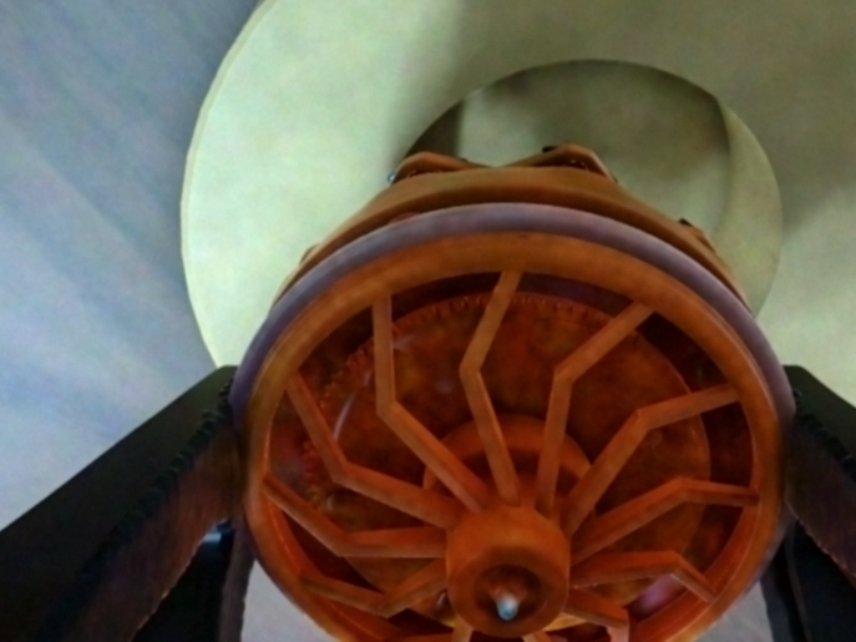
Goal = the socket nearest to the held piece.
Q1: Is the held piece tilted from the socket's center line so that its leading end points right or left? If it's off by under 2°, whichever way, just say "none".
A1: right
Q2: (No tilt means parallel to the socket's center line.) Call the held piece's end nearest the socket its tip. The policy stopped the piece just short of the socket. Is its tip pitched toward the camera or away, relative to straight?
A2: Its tip is pitched away from the camera.
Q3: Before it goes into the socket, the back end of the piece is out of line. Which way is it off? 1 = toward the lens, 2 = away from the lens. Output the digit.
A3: 1
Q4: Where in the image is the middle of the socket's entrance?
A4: (579, 256)
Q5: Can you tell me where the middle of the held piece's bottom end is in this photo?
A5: (509, 348)
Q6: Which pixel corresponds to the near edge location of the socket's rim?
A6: (537, 65)
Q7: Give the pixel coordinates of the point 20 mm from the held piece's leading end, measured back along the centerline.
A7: (508, 463)
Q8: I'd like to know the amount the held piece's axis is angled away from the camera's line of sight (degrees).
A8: 31
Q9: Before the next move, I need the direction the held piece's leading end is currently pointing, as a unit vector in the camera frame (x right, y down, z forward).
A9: [0.04, -0.34, 0.94]
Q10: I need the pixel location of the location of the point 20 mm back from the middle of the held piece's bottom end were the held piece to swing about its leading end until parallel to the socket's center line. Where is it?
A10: (529, 474)
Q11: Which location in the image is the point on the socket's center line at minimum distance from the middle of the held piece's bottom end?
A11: (608, 344)
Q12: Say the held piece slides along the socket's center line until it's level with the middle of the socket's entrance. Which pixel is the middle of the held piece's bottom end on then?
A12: (495, 259)
